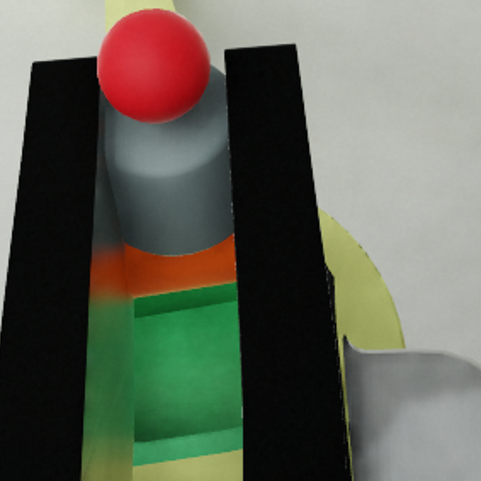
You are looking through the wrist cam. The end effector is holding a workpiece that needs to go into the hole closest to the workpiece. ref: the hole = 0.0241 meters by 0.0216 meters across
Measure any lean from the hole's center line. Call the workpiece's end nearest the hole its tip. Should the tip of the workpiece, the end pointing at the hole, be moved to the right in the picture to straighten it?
No
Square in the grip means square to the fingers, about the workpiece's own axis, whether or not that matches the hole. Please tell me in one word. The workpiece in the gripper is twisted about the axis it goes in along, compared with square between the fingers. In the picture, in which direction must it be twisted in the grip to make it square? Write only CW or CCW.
CW
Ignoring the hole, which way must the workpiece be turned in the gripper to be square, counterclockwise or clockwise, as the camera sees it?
It must be turned clockwise in the gripper.
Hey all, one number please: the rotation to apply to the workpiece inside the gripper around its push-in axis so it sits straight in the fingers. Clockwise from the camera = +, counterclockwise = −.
6°
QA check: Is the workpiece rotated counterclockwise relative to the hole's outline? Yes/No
No
